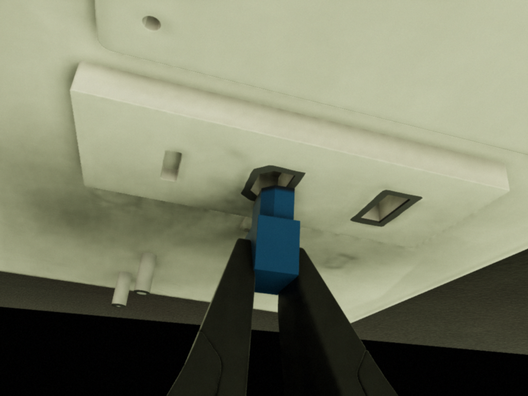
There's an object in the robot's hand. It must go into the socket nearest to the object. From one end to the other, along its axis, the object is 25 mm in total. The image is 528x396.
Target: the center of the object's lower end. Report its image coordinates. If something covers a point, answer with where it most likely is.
[271, 199]
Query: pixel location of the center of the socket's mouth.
[270, 186]
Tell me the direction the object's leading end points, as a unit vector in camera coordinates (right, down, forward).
[0.06, -0.89, 0.45]
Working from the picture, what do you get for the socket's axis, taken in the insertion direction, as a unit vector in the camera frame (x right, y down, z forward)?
[0.08, -0.89, 0.45]
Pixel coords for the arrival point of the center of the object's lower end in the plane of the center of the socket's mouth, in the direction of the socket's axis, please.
[272, 189]
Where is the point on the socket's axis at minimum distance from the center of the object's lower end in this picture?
[269, 195]
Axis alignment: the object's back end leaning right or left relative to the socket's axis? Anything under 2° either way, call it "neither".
neither
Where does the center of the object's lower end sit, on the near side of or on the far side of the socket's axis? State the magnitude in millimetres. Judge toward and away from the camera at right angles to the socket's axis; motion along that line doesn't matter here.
1.9 mm to the far side
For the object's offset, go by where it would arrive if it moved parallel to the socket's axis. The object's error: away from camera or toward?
Away from the camera.
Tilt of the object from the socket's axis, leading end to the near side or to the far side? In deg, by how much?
0°
